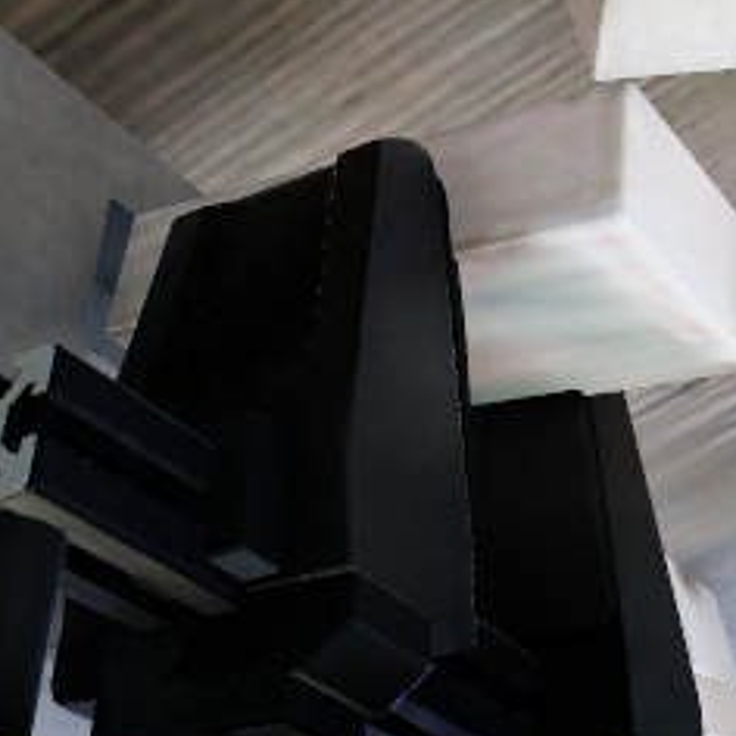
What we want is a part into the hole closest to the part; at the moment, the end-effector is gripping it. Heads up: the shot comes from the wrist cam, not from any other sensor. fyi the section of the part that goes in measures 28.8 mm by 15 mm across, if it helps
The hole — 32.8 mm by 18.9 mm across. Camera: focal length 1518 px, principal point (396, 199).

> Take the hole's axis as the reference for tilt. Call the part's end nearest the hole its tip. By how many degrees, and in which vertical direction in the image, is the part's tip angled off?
5° up

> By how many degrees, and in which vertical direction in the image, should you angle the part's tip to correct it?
5° down

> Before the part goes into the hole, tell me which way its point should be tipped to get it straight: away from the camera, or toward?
Toward

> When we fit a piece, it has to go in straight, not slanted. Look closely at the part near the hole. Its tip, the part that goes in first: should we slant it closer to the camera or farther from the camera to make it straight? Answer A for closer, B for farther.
A
